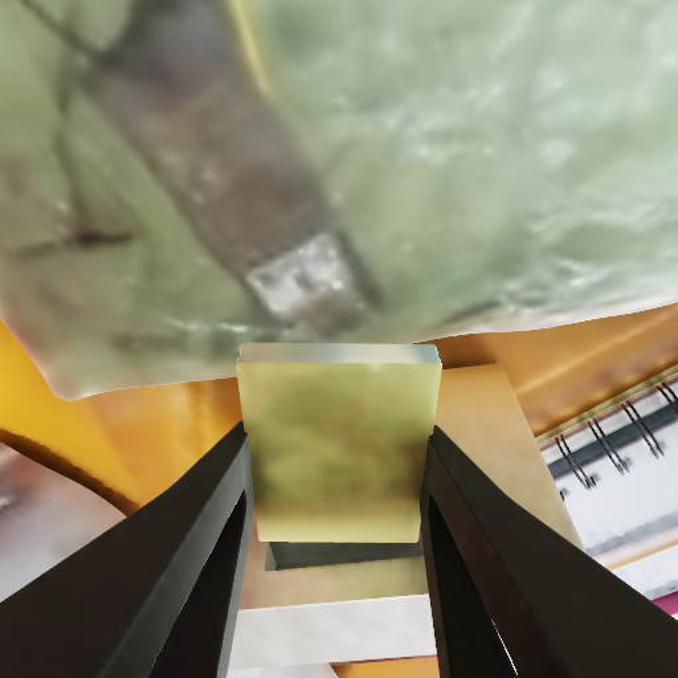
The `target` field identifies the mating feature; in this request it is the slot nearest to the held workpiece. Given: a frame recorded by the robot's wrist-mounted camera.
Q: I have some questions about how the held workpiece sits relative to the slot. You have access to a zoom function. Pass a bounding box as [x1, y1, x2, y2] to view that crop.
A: [210, 368, 520, 678]
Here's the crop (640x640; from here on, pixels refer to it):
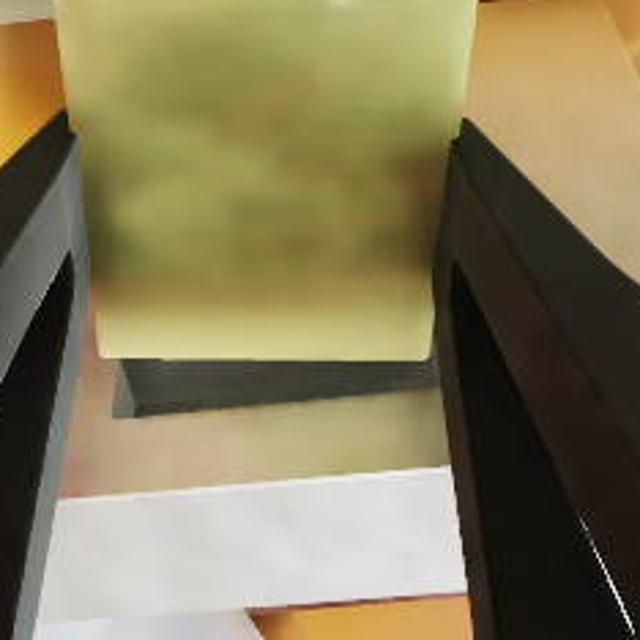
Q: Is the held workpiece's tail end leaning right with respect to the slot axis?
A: yes
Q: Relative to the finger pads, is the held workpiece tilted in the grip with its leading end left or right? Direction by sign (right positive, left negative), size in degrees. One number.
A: 1
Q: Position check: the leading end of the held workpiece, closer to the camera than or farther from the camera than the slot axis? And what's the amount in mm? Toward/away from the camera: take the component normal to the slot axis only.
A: 0 mm
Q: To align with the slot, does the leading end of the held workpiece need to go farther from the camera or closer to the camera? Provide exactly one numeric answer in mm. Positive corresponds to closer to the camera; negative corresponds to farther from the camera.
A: 0
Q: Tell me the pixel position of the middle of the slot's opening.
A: (272, 373)
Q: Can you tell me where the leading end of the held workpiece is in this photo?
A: (263, 336)
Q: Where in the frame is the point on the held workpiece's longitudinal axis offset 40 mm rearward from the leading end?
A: (266, 63)
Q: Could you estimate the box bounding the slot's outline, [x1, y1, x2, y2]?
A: [110, 326, 438, 420]
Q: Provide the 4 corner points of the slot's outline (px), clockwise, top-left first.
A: (118, 356), (428, 326), (438, 390), (110, 420)
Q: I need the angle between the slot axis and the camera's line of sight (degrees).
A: 36 degrees
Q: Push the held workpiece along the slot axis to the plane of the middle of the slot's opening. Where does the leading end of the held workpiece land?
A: (272, 374)
